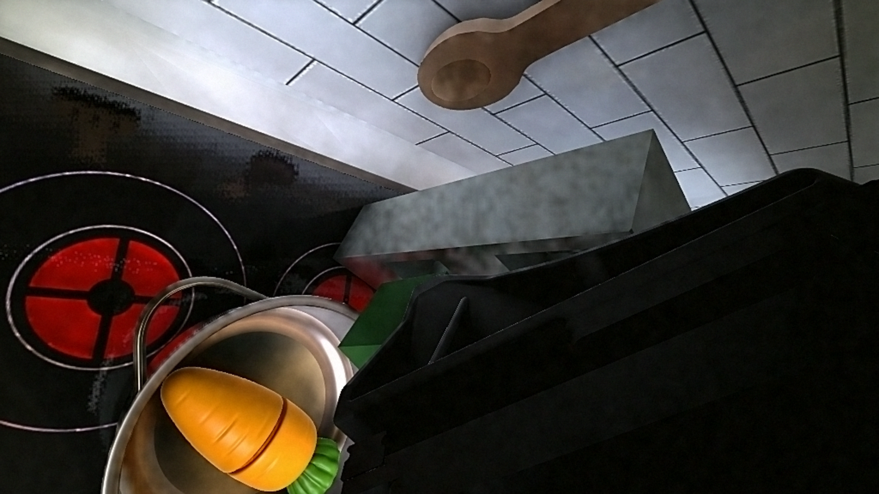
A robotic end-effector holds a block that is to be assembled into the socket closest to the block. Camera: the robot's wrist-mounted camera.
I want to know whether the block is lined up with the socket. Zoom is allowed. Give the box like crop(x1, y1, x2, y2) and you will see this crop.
crop(320, 90, 560, 330)
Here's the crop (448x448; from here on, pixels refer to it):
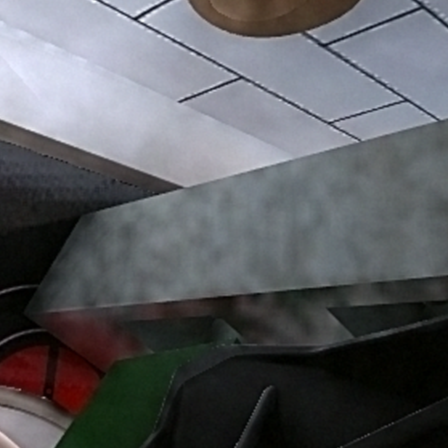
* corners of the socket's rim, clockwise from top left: [115, 321], [217, 315], [292, 380], [186, 377]
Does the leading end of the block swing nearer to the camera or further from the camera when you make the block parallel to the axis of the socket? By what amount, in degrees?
17 deg nearer
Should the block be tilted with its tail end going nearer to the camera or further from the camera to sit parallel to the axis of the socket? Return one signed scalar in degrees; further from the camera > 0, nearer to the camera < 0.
17
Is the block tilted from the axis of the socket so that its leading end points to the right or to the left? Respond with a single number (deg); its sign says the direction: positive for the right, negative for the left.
4
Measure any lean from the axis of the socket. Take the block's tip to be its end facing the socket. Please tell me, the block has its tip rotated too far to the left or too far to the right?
Too far to the right.
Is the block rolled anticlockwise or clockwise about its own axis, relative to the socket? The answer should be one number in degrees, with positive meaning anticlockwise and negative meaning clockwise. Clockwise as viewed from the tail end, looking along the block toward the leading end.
-2
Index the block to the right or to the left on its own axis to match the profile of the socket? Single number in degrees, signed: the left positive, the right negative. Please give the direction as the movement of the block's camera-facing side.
2
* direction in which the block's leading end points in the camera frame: [0.38, -0.63, 0.67]
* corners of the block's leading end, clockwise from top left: [114, 360], [237, 337], [295, 421], [172, 433]
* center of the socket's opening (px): [200, 350]
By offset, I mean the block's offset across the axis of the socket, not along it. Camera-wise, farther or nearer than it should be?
Nearer
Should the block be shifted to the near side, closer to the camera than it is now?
No
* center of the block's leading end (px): [201, 390]
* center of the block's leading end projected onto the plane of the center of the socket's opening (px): [229, 329]
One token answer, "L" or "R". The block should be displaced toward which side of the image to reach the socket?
L
